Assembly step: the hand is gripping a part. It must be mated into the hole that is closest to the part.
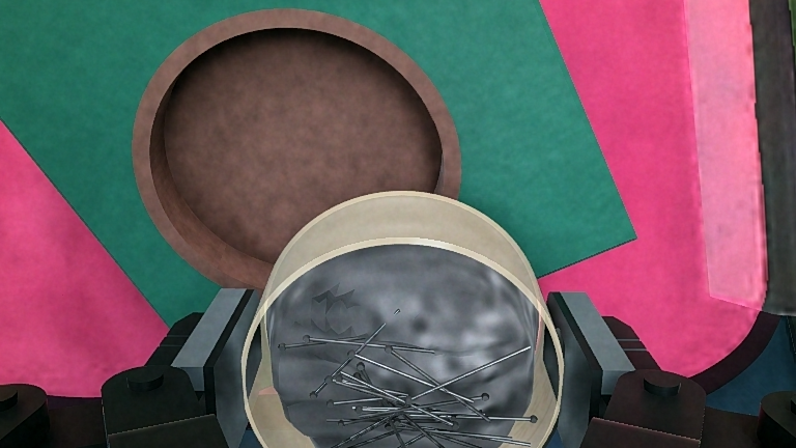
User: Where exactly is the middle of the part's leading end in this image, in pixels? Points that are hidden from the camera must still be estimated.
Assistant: (402,321)
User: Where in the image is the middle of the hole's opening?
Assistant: (297,173)
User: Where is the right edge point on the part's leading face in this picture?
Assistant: (539,338)
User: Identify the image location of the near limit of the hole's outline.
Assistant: (309,29)
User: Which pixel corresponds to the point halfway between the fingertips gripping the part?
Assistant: (402,340)
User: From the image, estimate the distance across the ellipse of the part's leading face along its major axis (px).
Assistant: 278 px
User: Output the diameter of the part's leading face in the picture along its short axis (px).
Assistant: 246 px
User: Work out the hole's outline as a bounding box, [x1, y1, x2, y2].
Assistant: [150, 27, 443, 294]
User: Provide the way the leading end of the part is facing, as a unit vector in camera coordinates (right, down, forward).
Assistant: [0.01, -0.36, 0.93]
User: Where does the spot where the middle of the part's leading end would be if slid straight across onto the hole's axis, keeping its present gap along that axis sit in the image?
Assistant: (289,200)
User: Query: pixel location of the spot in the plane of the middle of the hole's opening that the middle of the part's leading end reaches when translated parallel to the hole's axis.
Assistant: (402,289)
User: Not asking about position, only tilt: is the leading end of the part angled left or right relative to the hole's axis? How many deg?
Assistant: Right, 1°
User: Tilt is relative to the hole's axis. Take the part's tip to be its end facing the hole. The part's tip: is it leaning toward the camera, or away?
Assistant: away
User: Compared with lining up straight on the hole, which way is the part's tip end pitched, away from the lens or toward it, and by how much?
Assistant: Away from the lens, 8°
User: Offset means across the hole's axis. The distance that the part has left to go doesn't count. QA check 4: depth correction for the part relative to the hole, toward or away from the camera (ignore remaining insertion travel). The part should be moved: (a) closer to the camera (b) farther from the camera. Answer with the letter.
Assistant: a
